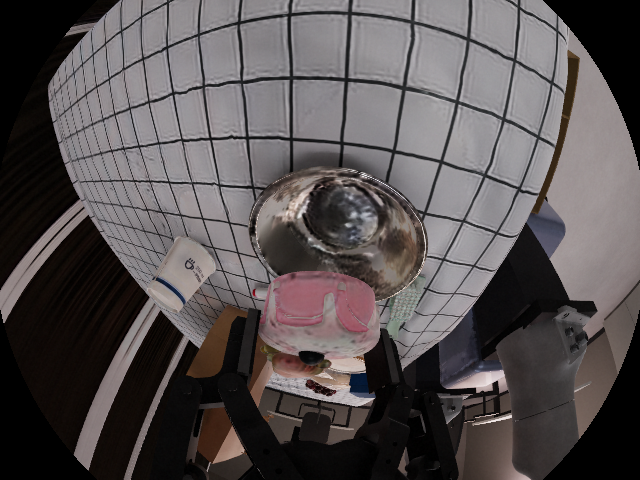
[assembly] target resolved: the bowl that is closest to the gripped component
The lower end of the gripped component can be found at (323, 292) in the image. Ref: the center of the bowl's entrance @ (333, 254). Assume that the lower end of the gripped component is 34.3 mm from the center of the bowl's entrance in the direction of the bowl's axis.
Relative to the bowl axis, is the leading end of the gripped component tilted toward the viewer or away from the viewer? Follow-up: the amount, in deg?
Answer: 13 degrees toward
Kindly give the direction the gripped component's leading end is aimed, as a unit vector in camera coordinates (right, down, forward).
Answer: [0.08, -0.82, 0.57]
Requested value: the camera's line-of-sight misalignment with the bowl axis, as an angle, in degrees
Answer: 46
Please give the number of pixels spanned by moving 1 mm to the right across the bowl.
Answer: 1.4
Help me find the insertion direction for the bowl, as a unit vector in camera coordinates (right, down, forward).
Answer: [0.21, -0.65, 0.73]
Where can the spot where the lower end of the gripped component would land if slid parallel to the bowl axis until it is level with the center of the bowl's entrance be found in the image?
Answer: (332, 254)
